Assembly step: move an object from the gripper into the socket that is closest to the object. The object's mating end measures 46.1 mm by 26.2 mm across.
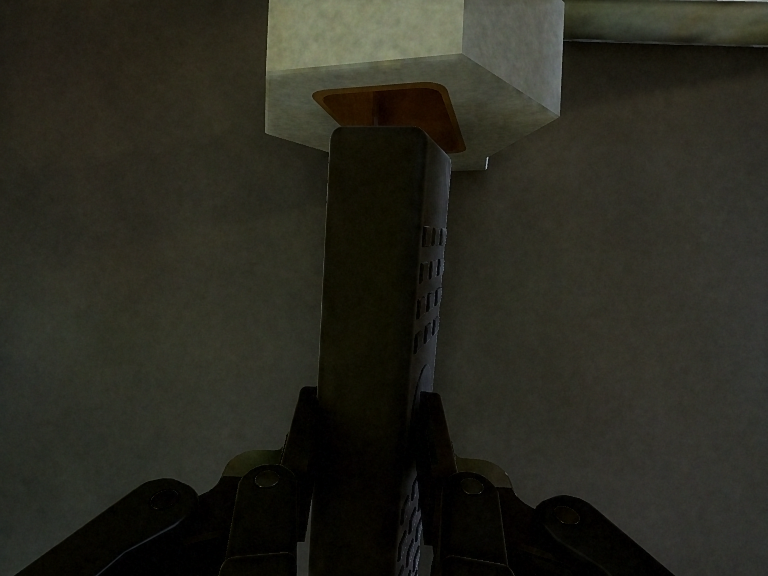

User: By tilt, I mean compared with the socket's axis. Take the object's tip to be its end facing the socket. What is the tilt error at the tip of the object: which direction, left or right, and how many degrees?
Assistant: Right, 2°

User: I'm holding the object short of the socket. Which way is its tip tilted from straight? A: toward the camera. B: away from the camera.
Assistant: A

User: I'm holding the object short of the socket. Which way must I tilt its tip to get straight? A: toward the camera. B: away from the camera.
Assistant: B
